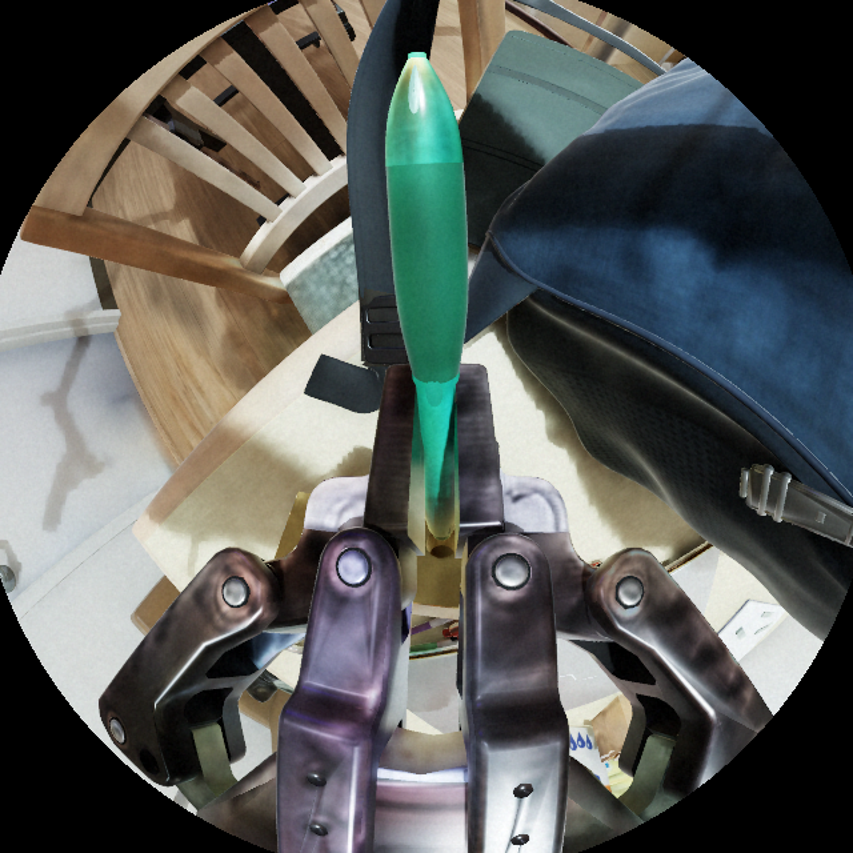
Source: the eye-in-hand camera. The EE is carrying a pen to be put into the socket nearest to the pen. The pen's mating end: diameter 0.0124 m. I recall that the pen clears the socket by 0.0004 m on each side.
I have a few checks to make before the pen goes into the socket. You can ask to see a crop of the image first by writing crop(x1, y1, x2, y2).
crop(370, 460, 510, 600)
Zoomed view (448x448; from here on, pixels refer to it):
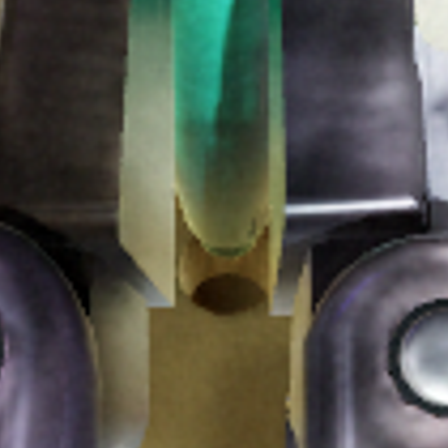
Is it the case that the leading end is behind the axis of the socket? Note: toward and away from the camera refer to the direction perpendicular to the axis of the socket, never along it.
yes
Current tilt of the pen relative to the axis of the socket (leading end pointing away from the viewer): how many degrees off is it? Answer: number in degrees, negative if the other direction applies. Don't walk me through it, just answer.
0
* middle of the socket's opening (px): [227, 268]
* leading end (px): [228, 233]
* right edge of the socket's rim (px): [277, 267]
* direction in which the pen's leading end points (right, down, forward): [0.05, 0.66, 0.75]
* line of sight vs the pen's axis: 21°
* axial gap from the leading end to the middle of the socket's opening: 3.7 mm
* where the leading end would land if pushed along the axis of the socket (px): [228, 243]
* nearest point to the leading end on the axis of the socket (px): [227, 259]
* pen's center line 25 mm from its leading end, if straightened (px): [226, 152]
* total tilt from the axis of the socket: 0°
